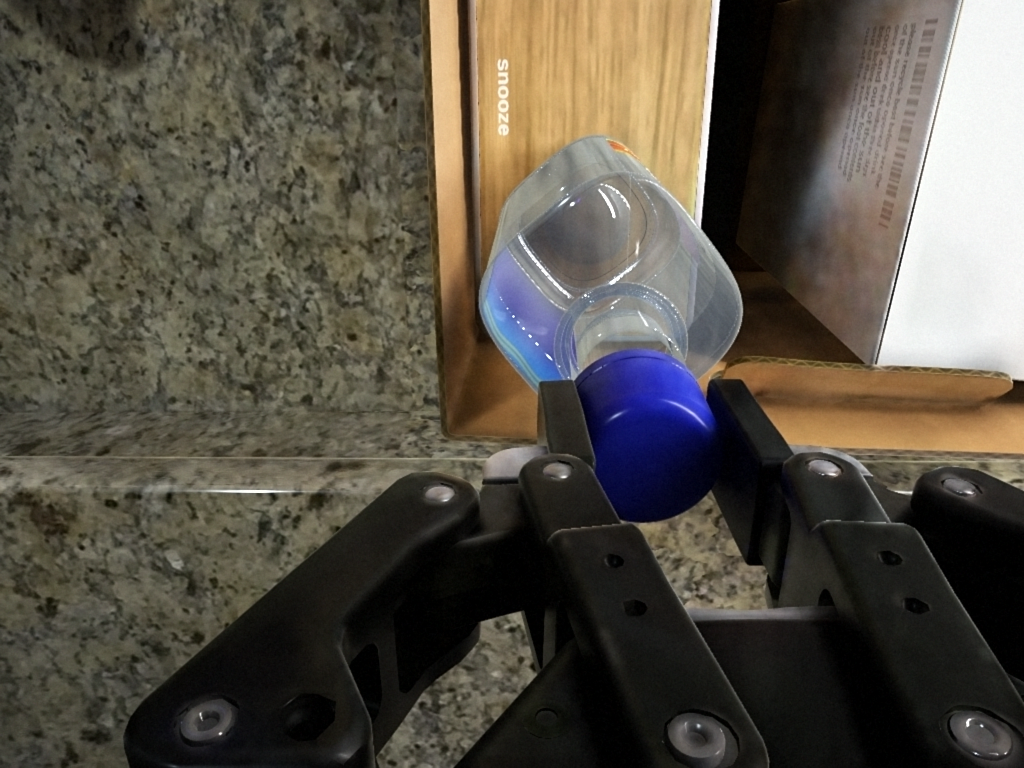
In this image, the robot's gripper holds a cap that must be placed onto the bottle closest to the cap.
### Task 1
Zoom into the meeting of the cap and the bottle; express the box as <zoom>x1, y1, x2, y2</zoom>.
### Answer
<zoom>470, 270, 780, 580</zoom>
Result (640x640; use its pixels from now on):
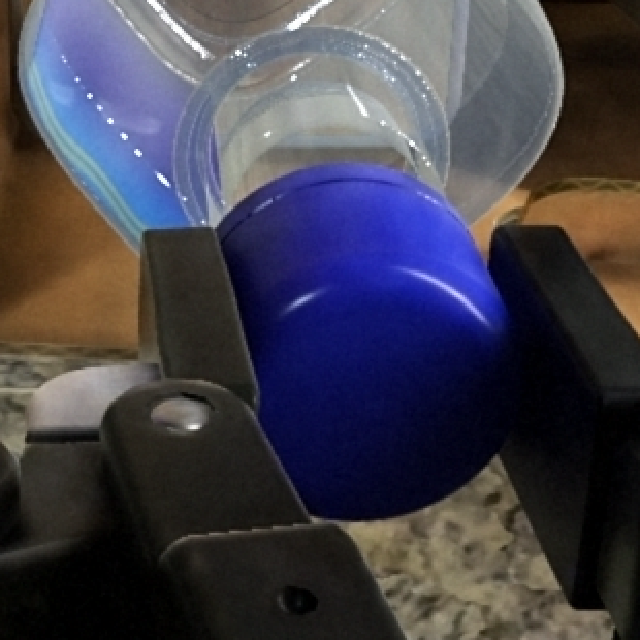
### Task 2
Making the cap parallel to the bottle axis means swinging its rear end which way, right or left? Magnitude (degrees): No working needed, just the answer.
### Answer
2° left
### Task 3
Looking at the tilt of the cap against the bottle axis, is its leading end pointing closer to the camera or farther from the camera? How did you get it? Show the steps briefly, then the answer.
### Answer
If it were straight, the cap would be seen about 25° from end-on
It's seen about 31° from end-on
Its rear end leans 31 - 25 = 6° farther from the camera, so its leading end points closer to the camera
Answer: Closer
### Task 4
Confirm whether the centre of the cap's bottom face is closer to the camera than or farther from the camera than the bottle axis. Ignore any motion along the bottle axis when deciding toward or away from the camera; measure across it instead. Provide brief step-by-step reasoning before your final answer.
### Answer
Leading end at (334, 292), bottle at (328, 224)
Gap along the axis ≈ 4.1 mm
Pushed straight on, it lands at (330, 276)
Its miss has a component of 51.0 px farther from the camera
Scale that way ≈ 8.56 px/mm
Offset = 51.0 / 8.56 = 6.0 mm
Answer: Farther
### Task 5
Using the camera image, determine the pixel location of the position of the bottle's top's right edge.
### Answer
(446, 194)
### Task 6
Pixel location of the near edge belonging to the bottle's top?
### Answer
(300, 115)
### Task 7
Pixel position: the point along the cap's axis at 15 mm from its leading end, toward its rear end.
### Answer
(359, 368)
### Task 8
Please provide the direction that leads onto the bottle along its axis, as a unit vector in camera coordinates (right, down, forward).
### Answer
[0.04, -0.38, 0.92]
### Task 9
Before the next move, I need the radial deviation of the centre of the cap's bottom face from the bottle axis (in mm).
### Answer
6.1
